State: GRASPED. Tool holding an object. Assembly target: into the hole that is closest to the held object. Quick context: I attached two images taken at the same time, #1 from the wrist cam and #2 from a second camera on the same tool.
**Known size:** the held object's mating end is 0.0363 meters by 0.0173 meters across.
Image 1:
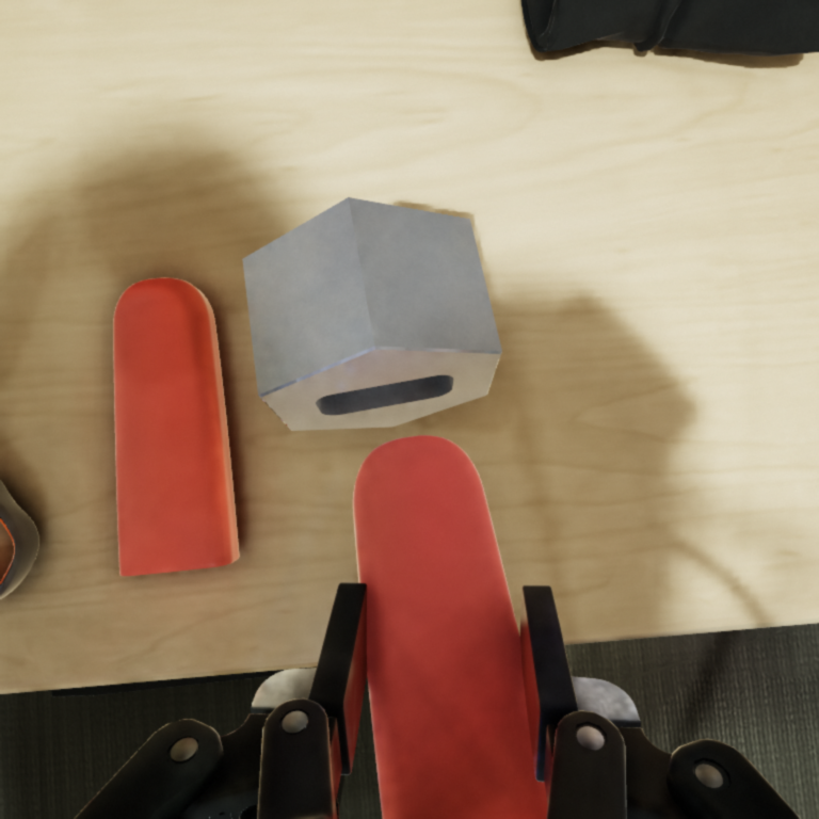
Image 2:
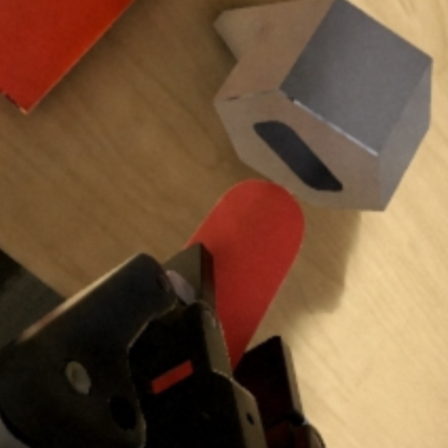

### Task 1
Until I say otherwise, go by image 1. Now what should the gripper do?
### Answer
Roll the object 8.4° anticlockwise, as seen from its tail end. Shift the object 4 mm to the left and 3 mm nearer to the camera. Then guide it straight in.
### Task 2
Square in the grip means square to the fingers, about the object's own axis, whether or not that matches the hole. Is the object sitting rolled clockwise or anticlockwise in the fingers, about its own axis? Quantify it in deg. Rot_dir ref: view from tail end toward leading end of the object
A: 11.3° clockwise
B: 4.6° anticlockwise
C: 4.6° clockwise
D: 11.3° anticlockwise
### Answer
A
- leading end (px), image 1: (407, 440)
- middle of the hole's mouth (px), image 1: (385, 396)
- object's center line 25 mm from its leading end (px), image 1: (422, 528)
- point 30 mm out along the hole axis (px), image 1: (404, 499)
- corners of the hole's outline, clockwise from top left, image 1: (311, 398), (454, 372), (451, 394), (324, 417)
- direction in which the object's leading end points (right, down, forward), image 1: [-0.16, -0.95, 0.25]
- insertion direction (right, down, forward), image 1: [-0.18, -0.95, 0.27]
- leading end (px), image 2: (281, 194)
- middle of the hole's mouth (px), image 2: (298, 158)
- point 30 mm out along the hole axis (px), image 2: (257, 226)
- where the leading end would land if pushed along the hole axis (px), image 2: (299, 165)
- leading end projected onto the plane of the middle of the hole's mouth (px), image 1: (399, 397)
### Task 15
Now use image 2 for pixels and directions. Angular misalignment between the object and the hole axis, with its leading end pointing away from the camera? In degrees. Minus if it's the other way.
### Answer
-0.5
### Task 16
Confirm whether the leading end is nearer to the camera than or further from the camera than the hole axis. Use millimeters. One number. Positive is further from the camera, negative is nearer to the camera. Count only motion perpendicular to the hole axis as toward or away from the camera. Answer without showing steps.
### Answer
+5
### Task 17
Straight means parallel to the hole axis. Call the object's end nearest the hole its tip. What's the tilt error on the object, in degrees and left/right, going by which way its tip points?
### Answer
1.6° right
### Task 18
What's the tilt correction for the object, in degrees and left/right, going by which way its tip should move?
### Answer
1.6° left
